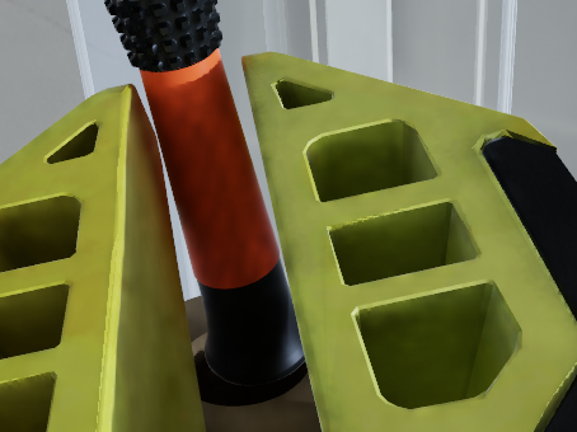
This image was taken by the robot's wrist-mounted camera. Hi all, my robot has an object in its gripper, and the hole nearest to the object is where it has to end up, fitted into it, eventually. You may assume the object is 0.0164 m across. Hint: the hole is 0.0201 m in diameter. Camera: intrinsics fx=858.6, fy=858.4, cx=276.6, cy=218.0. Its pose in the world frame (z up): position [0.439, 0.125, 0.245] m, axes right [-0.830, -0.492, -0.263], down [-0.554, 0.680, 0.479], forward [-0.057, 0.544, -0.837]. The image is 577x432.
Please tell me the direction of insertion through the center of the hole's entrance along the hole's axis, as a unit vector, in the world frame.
[-0.59, 0.80, 0.00]
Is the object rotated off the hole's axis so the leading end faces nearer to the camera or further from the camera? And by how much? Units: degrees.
Further, 6°
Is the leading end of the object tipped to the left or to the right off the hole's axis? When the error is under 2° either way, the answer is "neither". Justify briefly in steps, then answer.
Leading end at [261, 348]
50 mm back along its center line: [172, 38]
If it were straight, that would be at [217, 15]
The difference has a component of 46.7 px to the left
At about 8.47 px/mm, that's 46.7 / 8.47 = 5.5 mm
Its back end leans asin(5.5 / 50) = 6° that way, so its leading end points to the right
So: Right
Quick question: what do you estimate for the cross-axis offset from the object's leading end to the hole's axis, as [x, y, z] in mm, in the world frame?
[1.9, 1.4, 1.6]
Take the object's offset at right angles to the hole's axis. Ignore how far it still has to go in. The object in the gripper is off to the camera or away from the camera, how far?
Away from the camera, 0.7 mm.
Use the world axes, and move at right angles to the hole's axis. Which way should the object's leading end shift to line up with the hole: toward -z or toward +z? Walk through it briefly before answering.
Move to the right ≈ -2.8 mm, along [-0.75, -0.55, -0.37]
Move further from the camera ≈ -0.7 mm, along [0.30, 0.22, -0.93]
z: -2.8 × -0.37 + -0.7 × -0.93 = 1.7 mm
So: +z
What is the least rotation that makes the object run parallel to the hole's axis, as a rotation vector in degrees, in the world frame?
[7, 5, -4]
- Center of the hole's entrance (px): [243, 360]
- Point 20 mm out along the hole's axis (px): [227, 244]
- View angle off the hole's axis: 53°
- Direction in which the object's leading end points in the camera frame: [0.19, 0.80, 0.57]
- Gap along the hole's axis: 1.4 mm
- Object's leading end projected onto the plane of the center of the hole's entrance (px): [262, 355]
